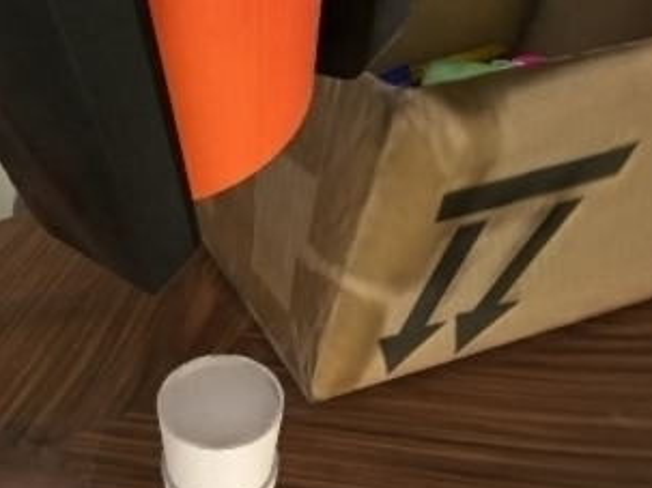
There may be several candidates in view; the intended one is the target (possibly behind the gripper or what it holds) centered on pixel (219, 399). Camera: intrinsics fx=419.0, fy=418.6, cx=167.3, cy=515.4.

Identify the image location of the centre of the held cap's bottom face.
[183, 108]
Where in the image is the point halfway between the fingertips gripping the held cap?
[207, 141]
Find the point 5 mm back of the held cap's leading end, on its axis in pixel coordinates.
[174, 49]
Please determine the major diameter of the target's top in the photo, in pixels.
127
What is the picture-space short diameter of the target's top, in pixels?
96
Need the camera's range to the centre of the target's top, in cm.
8.2 cm
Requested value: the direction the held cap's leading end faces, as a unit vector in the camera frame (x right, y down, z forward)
[0.20, 0.25, 0.95]
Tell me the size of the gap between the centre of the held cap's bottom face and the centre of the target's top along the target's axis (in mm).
40
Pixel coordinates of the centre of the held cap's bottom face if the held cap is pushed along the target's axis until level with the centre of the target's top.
[197, 383]
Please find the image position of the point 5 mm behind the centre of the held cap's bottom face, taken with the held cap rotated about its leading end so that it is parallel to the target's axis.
[179, 42]
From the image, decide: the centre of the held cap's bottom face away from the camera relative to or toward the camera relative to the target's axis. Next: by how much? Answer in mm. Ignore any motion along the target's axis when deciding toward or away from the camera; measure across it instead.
4 mm away
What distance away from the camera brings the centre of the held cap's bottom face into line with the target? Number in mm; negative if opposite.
-4
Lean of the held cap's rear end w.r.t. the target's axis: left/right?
Left
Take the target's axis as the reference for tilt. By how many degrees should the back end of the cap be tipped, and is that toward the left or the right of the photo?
5°, toward the right.
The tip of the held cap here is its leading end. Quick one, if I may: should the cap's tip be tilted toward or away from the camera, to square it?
Toward
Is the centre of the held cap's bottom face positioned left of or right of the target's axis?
Left
